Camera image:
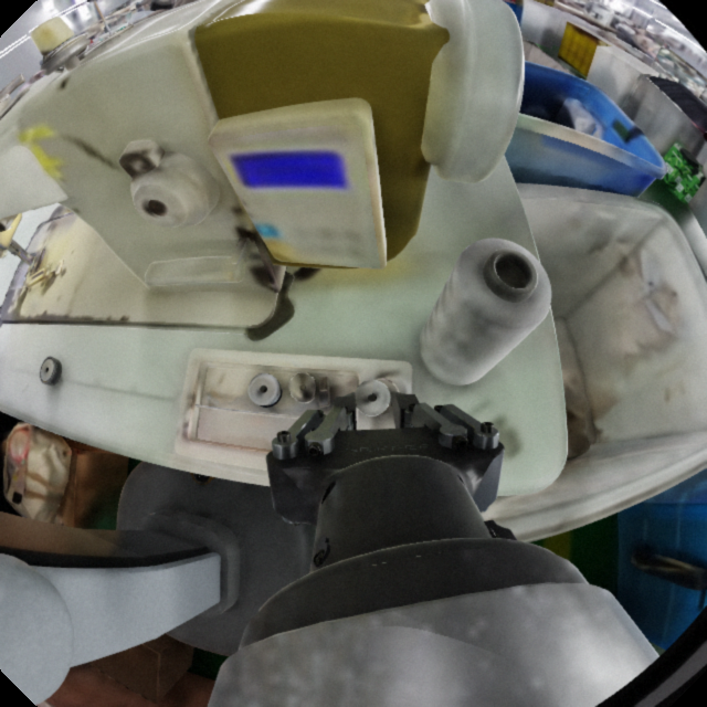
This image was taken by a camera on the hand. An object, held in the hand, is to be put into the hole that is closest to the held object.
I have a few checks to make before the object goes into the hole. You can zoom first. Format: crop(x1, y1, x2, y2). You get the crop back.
crop(310, 330, 430, 450)
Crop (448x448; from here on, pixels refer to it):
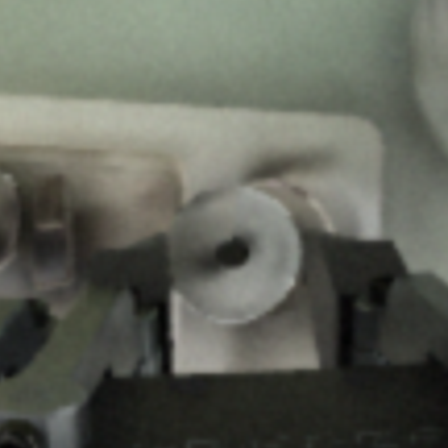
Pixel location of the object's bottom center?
(230, 257)
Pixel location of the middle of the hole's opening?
(266, 246)
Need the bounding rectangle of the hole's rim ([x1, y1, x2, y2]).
[197, 178, 336, 315]
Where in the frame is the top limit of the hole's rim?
(265, 178)
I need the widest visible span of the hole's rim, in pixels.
139 px
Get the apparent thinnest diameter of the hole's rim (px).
135 px
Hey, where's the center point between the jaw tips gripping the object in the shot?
(231, 245)
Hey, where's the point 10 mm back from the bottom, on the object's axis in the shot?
(232, 252)
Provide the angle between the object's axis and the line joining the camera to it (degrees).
6°
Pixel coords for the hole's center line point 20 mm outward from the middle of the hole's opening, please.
(273, 225)
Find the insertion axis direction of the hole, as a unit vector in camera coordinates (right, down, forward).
[0.02, 0.32, 0.95]
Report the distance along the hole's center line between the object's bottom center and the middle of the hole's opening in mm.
Hard to tell when looking along the axis: probably 0 to 21 mm. A look from the side would help.
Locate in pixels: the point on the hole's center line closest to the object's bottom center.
(267, 244)
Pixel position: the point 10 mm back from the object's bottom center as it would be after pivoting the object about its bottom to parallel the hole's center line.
(232, 247)
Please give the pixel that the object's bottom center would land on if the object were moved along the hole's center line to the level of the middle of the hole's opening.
(229, 259)
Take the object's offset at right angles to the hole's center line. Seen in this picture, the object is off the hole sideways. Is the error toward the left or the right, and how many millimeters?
Toward the left, 7.4 mm
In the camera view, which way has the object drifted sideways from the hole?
To the left
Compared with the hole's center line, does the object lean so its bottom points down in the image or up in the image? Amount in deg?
up, 6°
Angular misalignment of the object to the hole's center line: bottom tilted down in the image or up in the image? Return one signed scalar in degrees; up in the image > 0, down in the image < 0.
6
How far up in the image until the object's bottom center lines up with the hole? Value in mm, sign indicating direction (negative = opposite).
2.5
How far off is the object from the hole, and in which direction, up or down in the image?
2.5 mm down
